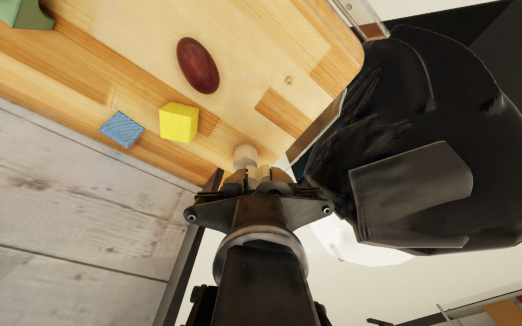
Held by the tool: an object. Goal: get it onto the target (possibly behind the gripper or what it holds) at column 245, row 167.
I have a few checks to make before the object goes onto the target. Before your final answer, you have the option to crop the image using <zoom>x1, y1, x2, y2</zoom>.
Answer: <zoom>200, 120, 300, 220</zoom>
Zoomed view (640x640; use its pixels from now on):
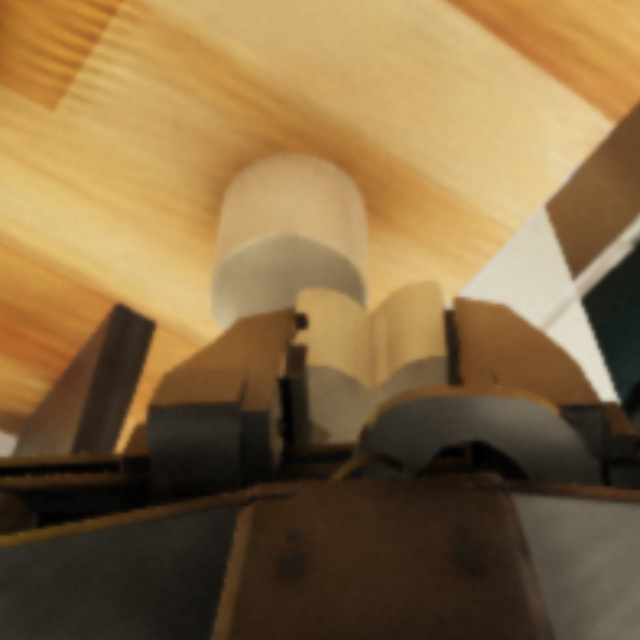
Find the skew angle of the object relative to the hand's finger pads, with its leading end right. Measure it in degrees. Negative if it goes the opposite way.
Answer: 0
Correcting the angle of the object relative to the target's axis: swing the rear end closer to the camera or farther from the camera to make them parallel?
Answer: farther
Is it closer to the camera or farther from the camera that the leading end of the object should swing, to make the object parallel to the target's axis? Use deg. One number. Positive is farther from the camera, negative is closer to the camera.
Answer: -9
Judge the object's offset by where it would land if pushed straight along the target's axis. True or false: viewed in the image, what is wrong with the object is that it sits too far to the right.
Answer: True
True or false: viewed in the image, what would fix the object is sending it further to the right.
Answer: False
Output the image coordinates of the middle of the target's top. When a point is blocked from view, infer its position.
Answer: (289, 302)
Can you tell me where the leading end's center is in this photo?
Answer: (373, 348)
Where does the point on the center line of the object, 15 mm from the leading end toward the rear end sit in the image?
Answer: (375, 395)
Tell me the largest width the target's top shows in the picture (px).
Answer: 161 px
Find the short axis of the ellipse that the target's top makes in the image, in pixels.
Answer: 129 px
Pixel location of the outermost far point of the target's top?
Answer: (290, 365)
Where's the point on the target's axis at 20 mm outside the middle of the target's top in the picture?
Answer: (285, 373)
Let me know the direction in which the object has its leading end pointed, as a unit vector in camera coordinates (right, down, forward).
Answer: [-0.03, -0.42, 0.91]
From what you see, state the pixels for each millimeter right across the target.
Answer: 5.6
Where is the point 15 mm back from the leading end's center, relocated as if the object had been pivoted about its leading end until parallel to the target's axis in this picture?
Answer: (376, 408)
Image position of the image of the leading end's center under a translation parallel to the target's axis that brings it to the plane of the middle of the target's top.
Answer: (371, 301)
